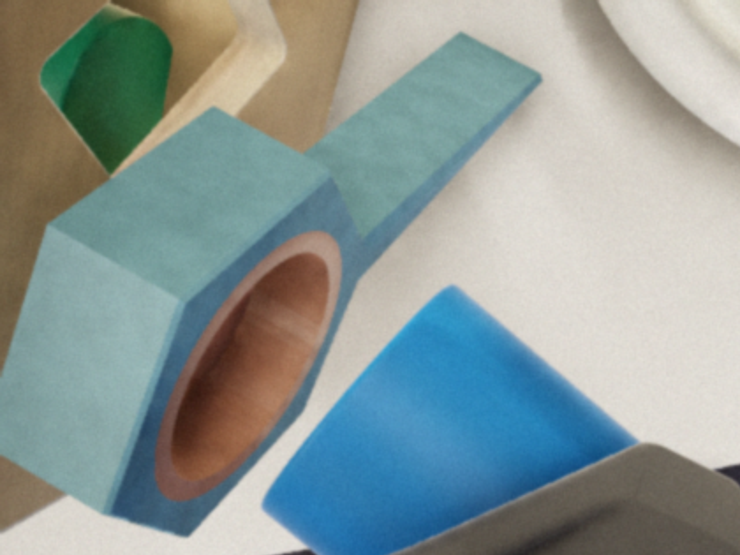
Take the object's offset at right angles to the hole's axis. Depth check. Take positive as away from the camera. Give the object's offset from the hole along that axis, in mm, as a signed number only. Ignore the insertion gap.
-20.8
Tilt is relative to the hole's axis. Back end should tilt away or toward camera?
toward
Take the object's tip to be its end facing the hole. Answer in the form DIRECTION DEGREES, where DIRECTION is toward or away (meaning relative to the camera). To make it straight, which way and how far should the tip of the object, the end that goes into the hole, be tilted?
away 12
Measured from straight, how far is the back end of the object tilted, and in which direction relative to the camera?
12°, away from the camera
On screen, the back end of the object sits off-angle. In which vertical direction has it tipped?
Down
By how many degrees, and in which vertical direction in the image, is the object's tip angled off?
10° up
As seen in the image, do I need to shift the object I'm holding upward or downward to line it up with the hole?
downward
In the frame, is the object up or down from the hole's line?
It's up from the line in the frame.
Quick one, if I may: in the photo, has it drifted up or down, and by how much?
Up, 3.1 mm
